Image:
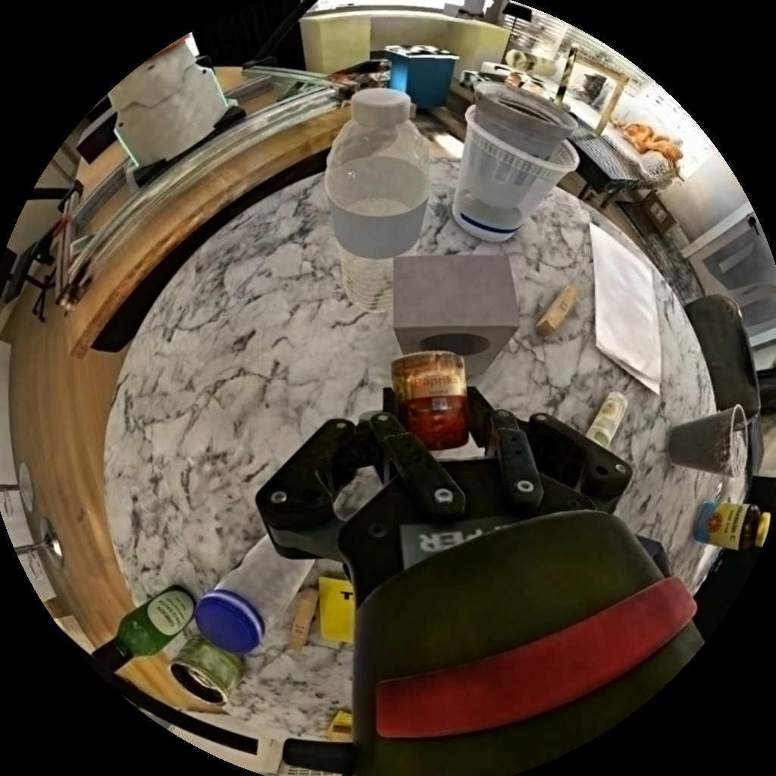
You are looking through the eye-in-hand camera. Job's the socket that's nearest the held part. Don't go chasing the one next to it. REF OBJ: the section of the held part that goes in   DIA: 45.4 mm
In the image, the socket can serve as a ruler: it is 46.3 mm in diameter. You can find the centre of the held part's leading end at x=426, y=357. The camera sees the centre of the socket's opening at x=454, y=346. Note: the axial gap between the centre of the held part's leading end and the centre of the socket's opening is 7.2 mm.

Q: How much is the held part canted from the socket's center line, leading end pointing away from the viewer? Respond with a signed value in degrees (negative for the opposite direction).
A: -3
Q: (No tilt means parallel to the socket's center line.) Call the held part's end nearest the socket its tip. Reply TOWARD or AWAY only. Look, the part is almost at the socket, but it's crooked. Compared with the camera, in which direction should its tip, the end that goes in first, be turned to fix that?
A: AWAY
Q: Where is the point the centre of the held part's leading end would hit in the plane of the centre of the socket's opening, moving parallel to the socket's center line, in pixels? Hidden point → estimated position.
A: x=426, y=346
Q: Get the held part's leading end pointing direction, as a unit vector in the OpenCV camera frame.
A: [-0.07, -0.99, 0.13]
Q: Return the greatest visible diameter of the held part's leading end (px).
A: 63 px
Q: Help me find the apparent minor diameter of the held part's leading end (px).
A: 15 px
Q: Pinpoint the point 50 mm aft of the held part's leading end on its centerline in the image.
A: x=433, y=440
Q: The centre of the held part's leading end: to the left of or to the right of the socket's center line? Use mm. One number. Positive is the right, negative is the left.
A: -17
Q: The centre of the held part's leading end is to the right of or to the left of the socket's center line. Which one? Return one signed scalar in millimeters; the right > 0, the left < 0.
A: -17
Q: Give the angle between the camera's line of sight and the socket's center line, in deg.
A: 72°
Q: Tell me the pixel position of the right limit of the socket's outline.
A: x=491, y=345
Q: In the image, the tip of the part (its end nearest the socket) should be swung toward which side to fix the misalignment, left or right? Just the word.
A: right
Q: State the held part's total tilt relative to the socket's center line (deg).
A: 5°
